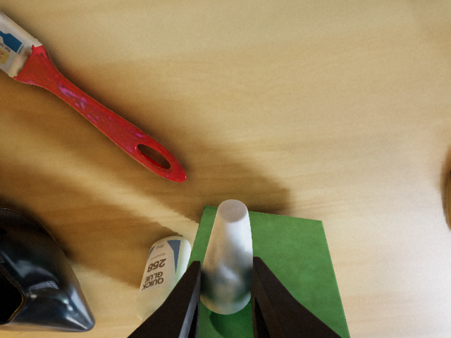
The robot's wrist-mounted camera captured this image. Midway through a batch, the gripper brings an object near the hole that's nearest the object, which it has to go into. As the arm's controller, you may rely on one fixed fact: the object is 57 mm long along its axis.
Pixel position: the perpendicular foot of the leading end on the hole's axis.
[243, 289]
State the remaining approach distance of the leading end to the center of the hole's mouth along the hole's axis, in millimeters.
17.2 mm
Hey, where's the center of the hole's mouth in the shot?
[239, 310]
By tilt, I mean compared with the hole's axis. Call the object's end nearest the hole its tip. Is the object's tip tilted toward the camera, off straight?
No.
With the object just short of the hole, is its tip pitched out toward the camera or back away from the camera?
Back away from the camera
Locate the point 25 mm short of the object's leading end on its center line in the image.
[227, 260]
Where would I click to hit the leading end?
[224, 287]
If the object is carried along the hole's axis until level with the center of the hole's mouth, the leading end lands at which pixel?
[222, 309]
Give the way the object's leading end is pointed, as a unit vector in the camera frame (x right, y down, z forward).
[-0.04, 0.71, 0.71]
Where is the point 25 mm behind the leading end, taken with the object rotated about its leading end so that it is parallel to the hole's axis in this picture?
[228, 249]
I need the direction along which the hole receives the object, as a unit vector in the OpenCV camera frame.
[-0.06, 0.83, 0.55]
